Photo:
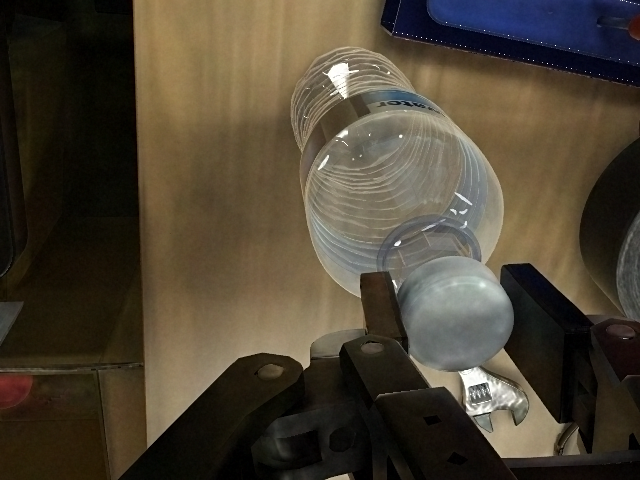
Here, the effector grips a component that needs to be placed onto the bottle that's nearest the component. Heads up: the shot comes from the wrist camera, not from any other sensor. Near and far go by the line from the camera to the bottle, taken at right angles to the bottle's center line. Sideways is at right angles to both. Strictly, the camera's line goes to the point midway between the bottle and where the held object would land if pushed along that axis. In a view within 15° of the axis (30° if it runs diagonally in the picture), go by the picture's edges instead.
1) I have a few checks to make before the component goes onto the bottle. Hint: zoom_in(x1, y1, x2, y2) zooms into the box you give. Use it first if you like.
zoom_in(330, 170, 550, 390)
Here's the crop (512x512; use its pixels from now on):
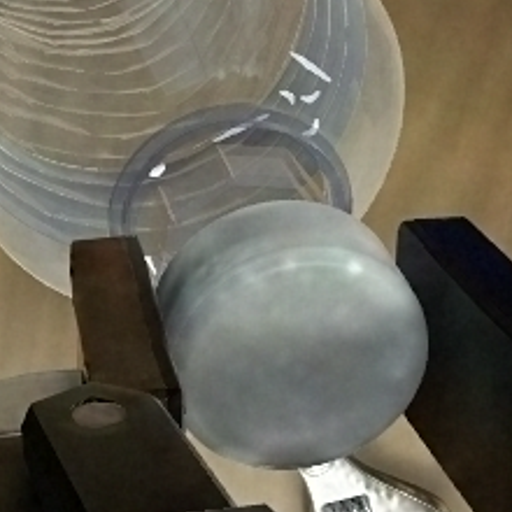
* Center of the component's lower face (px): (274,311)
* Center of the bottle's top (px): (250,255)
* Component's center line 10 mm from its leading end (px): (296,367)
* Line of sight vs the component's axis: 36°
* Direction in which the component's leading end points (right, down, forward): [-0.05, -0.48, 0.88]
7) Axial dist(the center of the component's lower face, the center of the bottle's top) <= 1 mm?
No
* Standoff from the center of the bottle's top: 16.0 mm
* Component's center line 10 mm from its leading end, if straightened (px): (298,363)
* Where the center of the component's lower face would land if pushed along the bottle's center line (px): (240,237)
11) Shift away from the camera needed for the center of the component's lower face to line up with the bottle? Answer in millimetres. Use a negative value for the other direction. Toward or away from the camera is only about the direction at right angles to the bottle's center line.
2.7
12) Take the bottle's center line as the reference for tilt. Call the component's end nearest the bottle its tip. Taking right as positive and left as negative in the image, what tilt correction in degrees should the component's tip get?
-2°
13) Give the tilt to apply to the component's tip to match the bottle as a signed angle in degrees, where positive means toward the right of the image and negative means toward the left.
-2°
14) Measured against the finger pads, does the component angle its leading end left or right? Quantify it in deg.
Left, 1°
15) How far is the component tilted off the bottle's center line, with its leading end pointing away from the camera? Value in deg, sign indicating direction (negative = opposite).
-2
